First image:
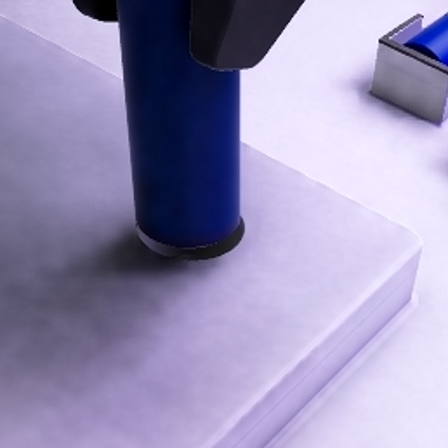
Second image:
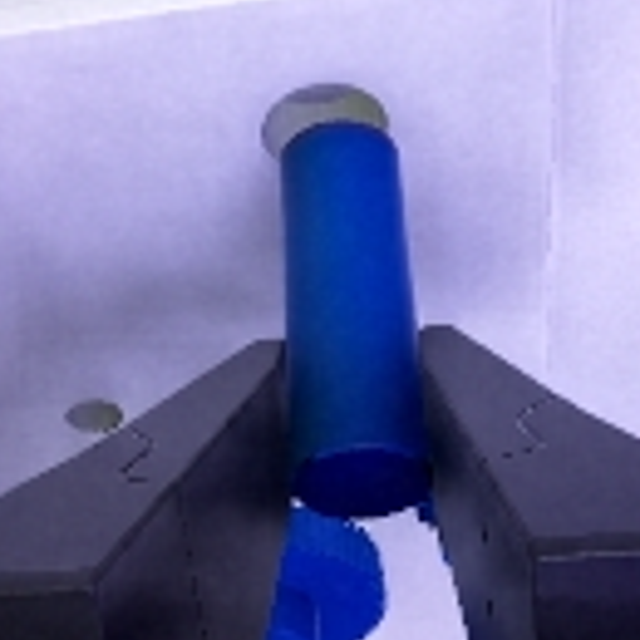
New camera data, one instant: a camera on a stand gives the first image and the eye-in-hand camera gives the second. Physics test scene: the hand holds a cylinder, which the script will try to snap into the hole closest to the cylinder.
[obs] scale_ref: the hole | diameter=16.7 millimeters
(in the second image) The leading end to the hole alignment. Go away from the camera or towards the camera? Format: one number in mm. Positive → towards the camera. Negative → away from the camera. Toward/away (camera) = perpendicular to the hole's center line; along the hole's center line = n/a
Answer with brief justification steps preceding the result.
The second image: leading end at [339, 160], hole at [324, 130]
The first image: leading end at [188, 217], hole at [190, 224]
Let g be the gap along the axis, d the offset away from the second image's camera, and s the offset to the right in the second image
s ≈ 1.4 mm
In the second image it looks 4.1 mm out along the axis: 0.71 g + 0.7 d = 4.1
In the first image it looks 1.1 mm out along the axis: 0.77 g - 0.49 d - 0.41 s = 1.1
Solving: g = 3.6 mm, d = 2.2 mm
=> 2.2
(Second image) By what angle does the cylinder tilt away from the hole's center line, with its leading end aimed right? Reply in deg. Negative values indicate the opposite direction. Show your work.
Leading end at [339, 160]
30 mm back along its center line: [351, 342]
If it were straight, that would be at [365, 341]
The difference has a component of 14.2 px left
At about 8.38 px/mm, that's 14.2 / 8.38 = 1.7 mm
Its back end leans asin(1.7 / 30) = 3° that way, so its leading end points right
=> 3
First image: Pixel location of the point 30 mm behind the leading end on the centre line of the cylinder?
[180, 39]
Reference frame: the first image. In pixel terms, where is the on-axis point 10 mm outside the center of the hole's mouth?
[191, 174]
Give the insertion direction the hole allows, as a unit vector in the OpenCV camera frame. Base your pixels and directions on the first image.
[-0.16, 0.69, 0.71]
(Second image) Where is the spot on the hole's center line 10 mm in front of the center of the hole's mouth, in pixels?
[332, 185]
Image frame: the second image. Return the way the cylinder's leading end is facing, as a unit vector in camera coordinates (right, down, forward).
[-0.04, -0.74, 0.67]
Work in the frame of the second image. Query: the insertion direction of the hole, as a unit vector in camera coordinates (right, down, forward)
[-0.10, -0.74, 0.67]
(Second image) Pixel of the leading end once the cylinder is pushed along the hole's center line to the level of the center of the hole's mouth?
[336, 140]
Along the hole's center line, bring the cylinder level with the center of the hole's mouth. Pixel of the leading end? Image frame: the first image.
[188, 235]
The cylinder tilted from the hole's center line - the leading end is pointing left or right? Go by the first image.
Right
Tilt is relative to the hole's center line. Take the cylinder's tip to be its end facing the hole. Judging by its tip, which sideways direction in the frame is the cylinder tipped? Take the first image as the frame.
Right
